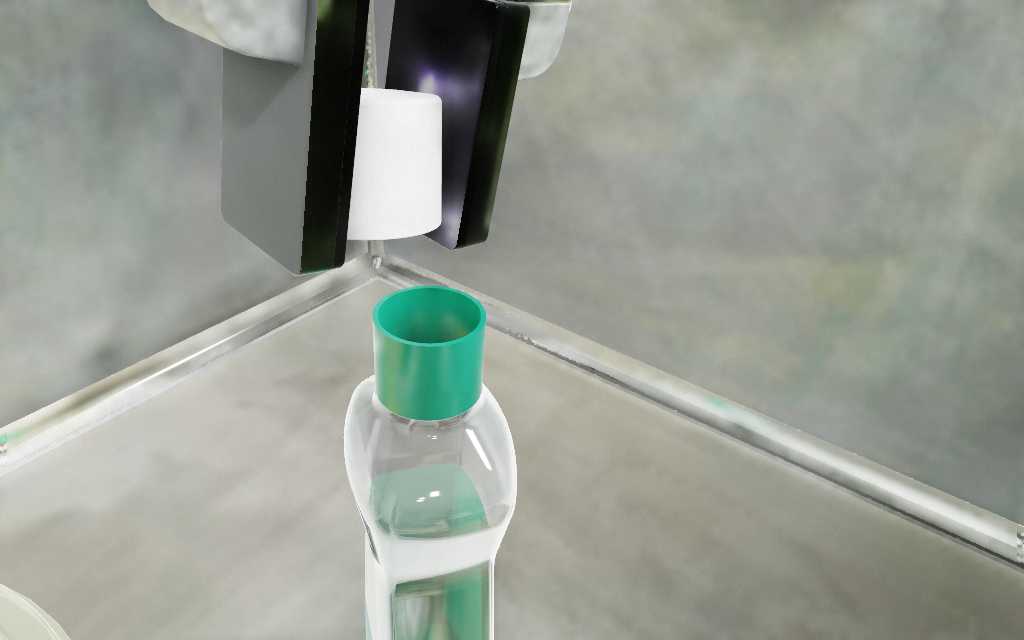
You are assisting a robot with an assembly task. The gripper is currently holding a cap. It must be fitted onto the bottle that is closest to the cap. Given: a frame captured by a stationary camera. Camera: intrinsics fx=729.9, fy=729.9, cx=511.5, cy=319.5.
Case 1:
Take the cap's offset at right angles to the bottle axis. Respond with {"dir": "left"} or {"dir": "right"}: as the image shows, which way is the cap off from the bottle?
{"dir": "left"}
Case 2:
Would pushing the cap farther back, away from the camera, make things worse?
No
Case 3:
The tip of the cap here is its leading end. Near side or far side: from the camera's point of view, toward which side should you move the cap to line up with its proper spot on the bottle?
Far side
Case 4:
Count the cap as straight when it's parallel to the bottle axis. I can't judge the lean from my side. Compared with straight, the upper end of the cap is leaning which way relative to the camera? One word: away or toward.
away
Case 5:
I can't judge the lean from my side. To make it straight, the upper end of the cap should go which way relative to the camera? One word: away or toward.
toward
